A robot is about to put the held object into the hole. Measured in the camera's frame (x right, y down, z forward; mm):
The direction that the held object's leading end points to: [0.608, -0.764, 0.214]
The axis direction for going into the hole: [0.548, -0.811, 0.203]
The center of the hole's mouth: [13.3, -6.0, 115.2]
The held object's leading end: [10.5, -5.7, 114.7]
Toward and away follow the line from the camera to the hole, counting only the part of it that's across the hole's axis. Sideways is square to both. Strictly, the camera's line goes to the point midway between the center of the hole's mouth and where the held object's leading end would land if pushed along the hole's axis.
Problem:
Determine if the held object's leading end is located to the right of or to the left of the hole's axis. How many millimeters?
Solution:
2.1 mm left

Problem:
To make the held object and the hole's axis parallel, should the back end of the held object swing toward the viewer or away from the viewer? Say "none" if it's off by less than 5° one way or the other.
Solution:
none

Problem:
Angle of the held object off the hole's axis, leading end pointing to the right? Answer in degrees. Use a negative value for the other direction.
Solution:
+4.3
